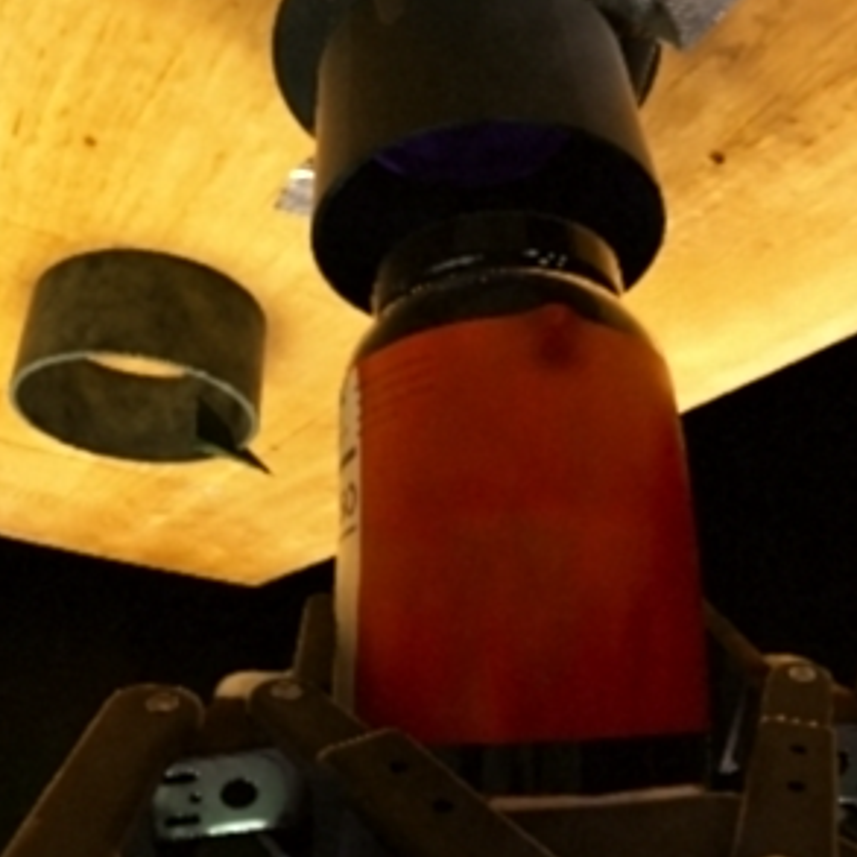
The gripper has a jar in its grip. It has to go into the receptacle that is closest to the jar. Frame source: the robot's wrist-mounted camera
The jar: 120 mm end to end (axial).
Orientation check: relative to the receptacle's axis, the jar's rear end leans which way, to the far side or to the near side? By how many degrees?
Far side, 1°

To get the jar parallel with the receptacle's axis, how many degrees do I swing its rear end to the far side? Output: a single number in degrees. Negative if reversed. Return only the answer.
-1

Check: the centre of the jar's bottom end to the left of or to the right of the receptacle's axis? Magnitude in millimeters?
Right, 0.6 mm

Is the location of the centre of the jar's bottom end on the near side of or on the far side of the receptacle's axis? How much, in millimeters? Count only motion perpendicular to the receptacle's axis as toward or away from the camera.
Far side, 9.8 mm
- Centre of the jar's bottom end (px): (496, 287)
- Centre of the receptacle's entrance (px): (490, 248)
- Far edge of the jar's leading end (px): (501, 347)
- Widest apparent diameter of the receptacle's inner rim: 340 px
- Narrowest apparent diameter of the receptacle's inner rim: 211 px
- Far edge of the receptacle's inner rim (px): (498, 336)
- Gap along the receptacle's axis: 3.9 mm
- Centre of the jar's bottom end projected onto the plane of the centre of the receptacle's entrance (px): (495, 273)
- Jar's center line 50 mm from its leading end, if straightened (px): (512, 494)
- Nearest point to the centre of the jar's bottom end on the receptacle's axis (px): (491, 262)
